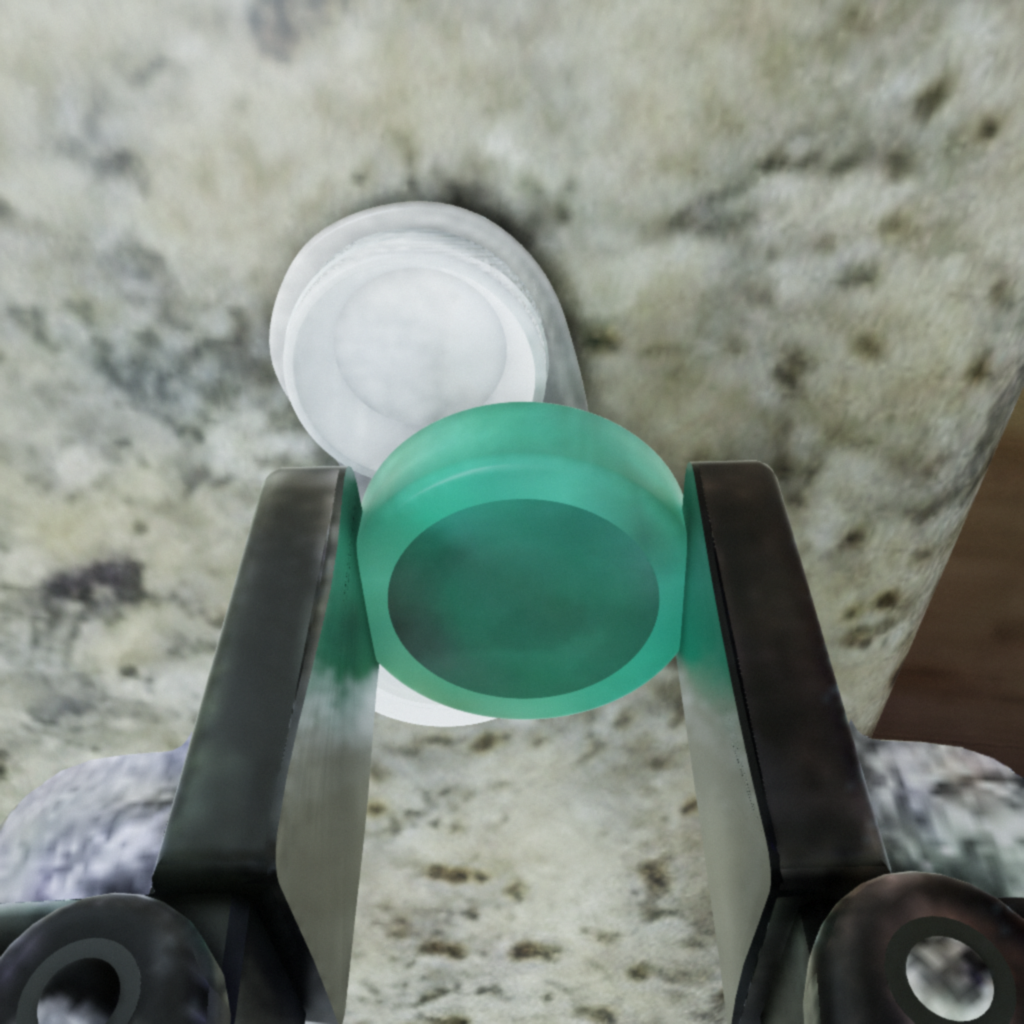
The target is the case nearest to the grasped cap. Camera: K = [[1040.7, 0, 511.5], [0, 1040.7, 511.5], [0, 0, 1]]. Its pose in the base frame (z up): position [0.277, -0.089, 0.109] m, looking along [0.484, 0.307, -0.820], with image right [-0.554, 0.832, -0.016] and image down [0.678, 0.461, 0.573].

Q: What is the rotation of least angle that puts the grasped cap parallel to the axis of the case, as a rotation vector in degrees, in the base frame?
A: [2, -2, 0]
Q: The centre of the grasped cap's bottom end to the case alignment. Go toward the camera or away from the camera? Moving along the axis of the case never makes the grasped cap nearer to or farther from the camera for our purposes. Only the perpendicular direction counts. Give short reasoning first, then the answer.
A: Leading end at (523, 540), case at (414, 379)
Gap along the axis ≈ 16.0 mm
Pushed straight on, it lands at (524, 450)
Its miss has a component of 59.7 px away from the camera
Scale that way ≈ 8.39 px/mm
Offset = 59.7 / 8.39 = 7.1 mm
Answer: toward
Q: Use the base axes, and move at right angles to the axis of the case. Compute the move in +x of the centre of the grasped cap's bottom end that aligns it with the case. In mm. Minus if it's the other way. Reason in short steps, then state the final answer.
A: Move right ≈ -12.0 mm, along [-0.46, 0.89, 0.00]
Move away from the camera ≈ -7.1 mm, along [0.89, 0.46, 0.00]
x: -12.0 × -0.46 + -7.1 × 0.89 = -0.8 mm
Answer: -0.8
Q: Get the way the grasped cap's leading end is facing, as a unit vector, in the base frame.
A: [-0.04, -0.03, -1.00]
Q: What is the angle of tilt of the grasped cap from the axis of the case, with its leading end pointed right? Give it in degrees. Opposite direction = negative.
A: -1
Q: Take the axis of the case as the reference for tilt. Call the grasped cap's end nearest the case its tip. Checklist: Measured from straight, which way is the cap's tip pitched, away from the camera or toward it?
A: The tip is pitched 3° toward the camera.
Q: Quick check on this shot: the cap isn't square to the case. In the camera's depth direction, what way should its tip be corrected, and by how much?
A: Away from the camera, 3°
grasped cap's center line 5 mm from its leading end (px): (523, 575)
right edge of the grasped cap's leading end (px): (685, 554)
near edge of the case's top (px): (422, 252)
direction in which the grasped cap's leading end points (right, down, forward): [0.01, -0.61, 0.79]
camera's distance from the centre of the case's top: 10.7 cm
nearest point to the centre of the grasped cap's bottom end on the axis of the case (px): (398, 463)
